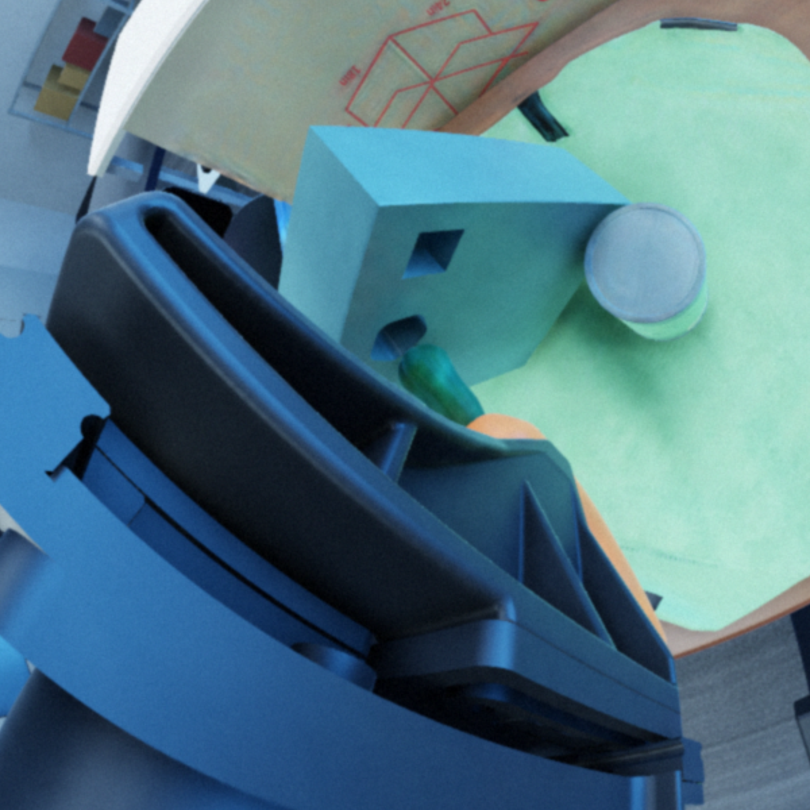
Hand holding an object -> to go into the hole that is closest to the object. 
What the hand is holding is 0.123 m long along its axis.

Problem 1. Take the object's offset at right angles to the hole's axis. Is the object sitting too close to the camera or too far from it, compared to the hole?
Too far

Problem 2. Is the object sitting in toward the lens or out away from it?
out

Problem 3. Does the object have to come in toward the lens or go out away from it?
in

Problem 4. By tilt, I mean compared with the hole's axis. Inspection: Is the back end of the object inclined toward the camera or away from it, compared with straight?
The back end is inclined 6° away from the camera.

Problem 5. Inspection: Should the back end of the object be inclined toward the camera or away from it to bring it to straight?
The back end should be inclined 6° toward the camera.

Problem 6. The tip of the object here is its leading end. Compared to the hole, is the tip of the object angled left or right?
Left.

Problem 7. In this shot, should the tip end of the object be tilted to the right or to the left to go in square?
It should be tilted to the right.

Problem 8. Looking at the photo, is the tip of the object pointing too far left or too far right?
It's pointing too far left.
